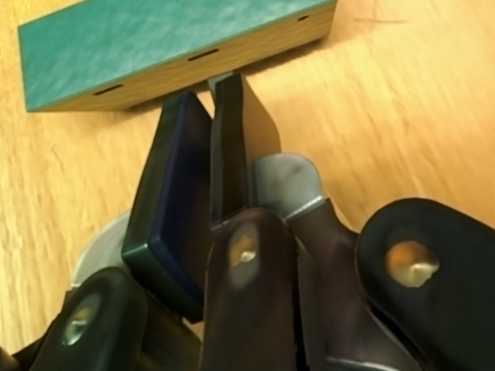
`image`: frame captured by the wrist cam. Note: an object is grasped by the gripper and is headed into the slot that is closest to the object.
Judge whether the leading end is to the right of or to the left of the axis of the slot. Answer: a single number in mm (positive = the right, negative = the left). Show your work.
Leading end at [220, 73], slot at [203, 55]
Gap along the axis ≈ 7.1 mm
Pushed straight in, it lands at [212, 49]
Its miss has a component of 10.7 px to the right
Scale that way ≈ 3.56 px/mm
Offset = 10.7 / 3.56 = 3.0 mm
Final answer: +3.0

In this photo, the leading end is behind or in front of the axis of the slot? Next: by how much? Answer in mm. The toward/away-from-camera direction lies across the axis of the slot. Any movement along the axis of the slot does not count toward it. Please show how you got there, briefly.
Leading end at [220, 73], slot at [203, 55]
Gap along the axis ≈ 7.1 mm
Pushed straight in, it lands at [212, 49]
Its miss has a component of 2.8 px toward the viewer
Scale that way ≈ 0.76 px/mm
Offset = 2.8 / 0.76 = 3.7 mm
Final answer: 3.7 mm in front
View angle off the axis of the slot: 78 degrees
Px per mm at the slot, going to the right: 3.5
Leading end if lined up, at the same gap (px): [210, 79]
